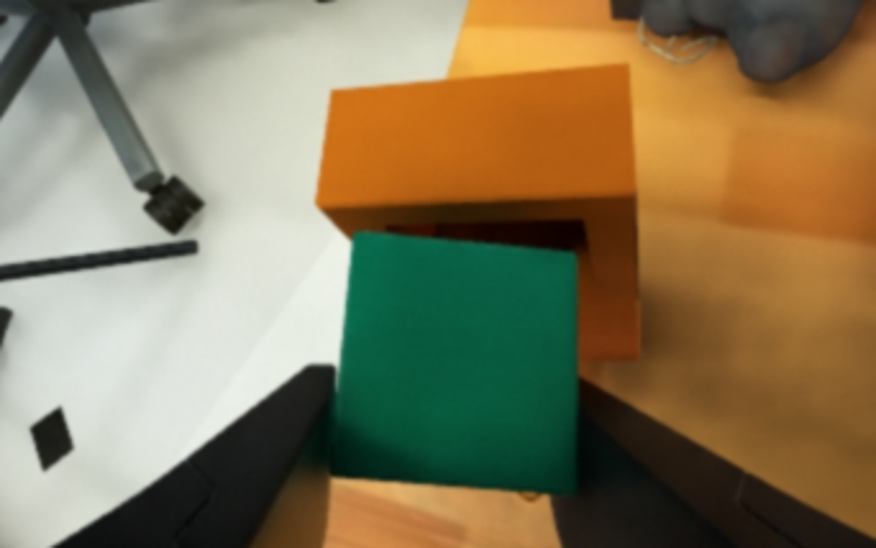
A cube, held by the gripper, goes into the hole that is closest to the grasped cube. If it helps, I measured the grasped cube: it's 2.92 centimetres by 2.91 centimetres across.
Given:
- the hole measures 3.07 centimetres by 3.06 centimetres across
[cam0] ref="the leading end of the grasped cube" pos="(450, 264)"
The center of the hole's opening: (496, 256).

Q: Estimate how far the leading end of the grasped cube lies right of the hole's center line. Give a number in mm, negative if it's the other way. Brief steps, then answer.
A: Leading end at (450, 264), hole at (496, 256)
Gap along the axis ≈ 7.3 mm
Pushed straight in, it lands at (452, 218)
Its miss has a component of 45.4 px left
Scale that way ≈ 6.29 px/mm
Offset = 45.4 / 6.29 = 7.2 mm
Answer: -7.2
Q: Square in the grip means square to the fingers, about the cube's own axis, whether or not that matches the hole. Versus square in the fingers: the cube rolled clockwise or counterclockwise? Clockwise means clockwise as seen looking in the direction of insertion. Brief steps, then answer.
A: Across its leading end, its midline runs from (350, 255) to (547, 274)
Square in the fingers, that would run from (350, 256) to (548, 273)
So it's rolled about 2° clockwise
Answer: clockwise
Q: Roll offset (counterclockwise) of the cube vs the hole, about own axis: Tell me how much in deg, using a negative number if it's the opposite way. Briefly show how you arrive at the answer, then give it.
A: Across its leading end, its midline runs from (350, 255) to (547, 274)
Matched to the hole, that would run from (356, 264) to (551, 265)
So it's rolled about 22° clockwise
Answer: -22
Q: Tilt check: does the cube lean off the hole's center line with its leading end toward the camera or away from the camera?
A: toward
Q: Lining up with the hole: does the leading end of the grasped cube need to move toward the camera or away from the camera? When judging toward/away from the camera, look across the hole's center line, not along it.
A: away
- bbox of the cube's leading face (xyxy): [348, 228, 579, 292]
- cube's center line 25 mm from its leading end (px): (440, 445)
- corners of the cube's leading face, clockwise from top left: (353, 228), (579, 251), (523, 292), (348, 275)
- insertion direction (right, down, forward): [0.08, -0.90, 0.42]
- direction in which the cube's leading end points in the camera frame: [0.08, -0.94, 0.33]
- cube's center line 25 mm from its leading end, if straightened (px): (439, 445)
